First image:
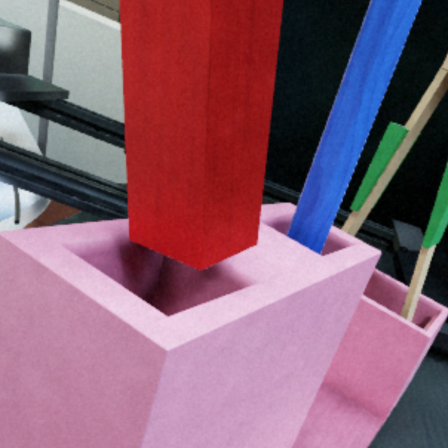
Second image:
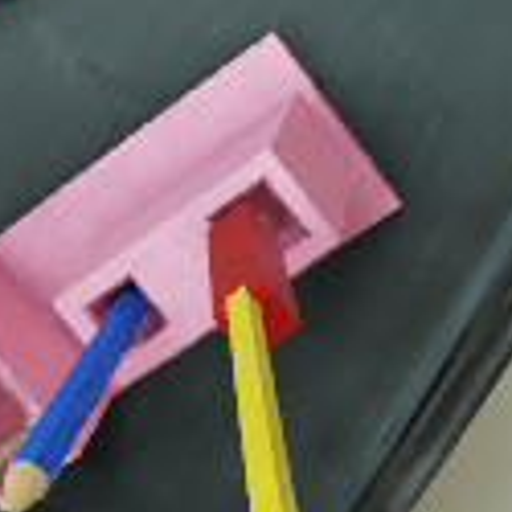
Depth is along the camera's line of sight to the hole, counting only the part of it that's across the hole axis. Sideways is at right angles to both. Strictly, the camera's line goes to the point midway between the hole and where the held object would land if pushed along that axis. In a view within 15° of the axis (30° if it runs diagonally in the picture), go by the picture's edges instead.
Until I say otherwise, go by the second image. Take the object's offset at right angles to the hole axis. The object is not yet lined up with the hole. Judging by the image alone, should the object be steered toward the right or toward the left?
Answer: Toward the right
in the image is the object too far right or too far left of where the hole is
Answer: too far left
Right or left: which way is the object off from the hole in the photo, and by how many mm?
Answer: Left, 3.2 mm
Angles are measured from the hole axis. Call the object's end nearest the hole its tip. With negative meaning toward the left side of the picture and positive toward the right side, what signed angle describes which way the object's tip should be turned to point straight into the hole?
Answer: +11°
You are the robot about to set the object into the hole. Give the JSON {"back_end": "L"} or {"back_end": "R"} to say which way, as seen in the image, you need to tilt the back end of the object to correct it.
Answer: {"back_end": "L"}
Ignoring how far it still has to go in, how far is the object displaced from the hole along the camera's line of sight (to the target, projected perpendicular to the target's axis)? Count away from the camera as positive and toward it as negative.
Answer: +1.9 mm
